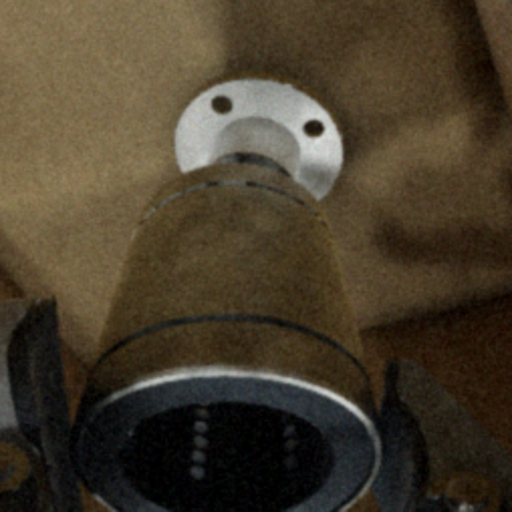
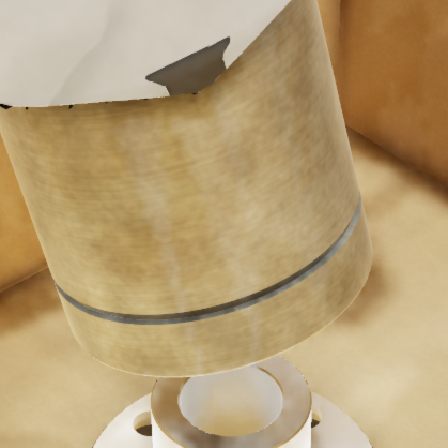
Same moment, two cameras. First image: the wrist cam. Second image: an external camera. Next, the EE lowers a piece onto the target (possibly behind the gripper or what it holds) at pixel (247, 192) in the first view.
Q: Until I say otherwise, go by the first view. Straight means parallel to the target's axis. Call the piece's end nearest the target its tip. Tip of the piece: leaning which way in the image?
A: Left
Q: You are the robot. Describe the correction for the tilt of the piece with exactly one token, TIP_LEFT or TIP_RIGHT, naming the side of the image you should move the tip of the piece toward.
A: TIP_RIGHT
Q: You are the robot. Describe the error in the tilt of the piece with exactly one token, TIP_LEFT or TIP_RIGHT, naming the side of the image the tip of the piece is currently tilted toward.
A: TIP_LEFT
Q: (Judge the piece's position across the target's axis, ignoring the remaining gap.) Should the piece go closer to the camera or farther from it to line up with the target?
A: Farther
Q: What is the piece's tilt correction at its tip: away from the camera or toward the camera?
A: The tip needs 12° toward the camera.
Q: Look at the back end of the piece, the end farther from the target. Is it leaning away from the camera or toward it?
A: Toward it
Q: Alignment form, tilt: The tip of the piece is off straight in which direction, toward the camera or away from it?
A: The tip is off straight by 12° away from the camera.
